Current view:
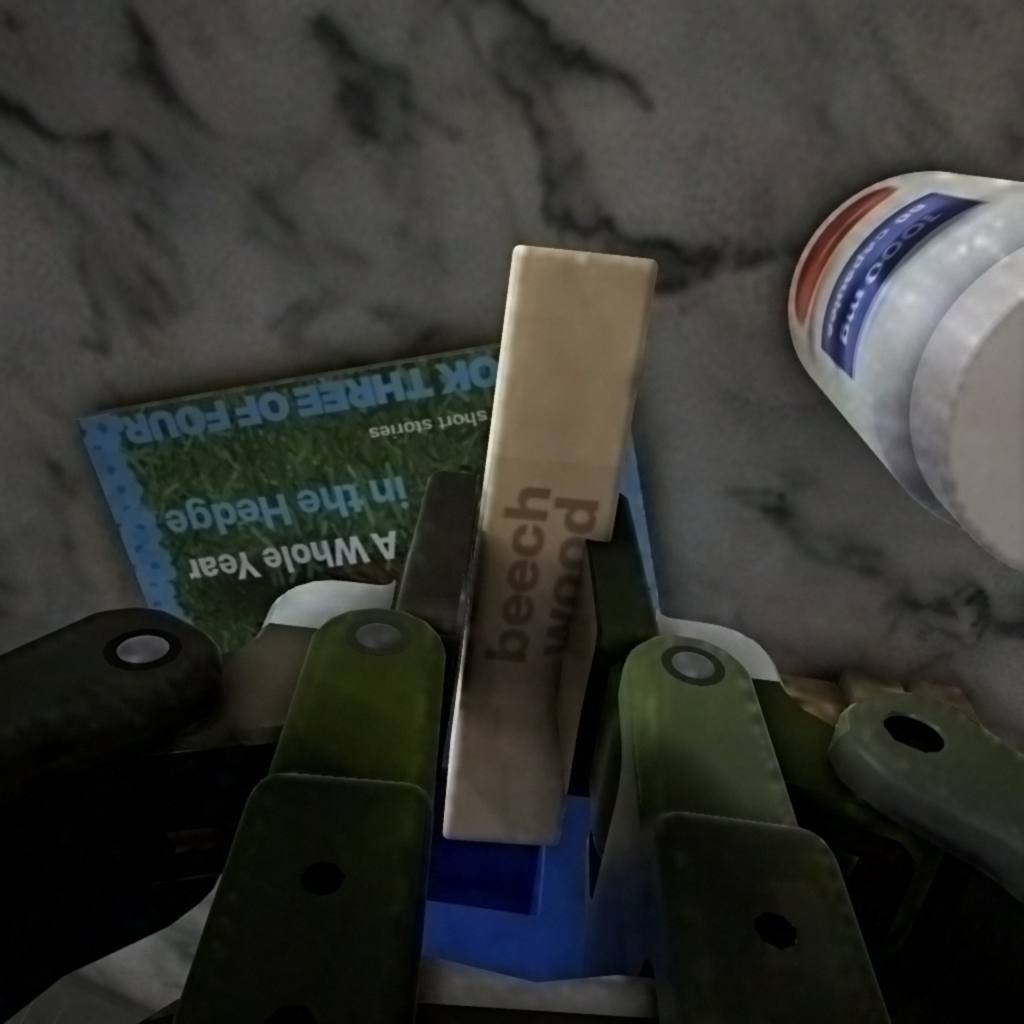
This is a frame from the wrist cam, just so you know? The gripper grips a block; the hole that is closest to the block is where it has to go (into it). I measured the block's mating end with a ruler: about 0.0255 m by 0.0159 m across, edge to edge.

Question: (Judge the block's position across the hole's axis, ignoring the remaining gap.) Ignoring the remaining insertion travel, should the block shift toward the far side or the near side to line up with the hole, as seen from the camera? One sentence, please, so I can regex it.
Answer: It should shift toward the far side.
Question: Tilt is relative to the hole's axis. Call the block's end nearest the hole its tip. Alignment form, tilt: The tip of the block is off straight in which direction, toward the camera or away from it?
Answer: The tip is off straight by 7° toward the camera.
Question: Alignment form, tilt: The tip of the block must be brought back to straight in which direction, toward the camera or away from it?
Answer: The tip must be brought back 7° away from the camera.
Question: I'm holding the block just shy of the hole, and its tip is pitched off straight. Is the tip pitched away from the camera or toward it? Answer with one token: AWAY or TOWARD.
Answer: TOWARD
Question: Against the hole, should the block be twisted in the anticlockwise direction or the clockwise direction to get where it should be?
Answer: clockwise
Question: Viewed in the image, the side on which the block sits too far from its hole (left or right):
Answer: Right
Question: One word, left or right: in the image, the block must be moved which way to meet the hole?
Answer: left
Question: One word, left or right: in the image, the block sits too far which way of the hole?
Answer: right
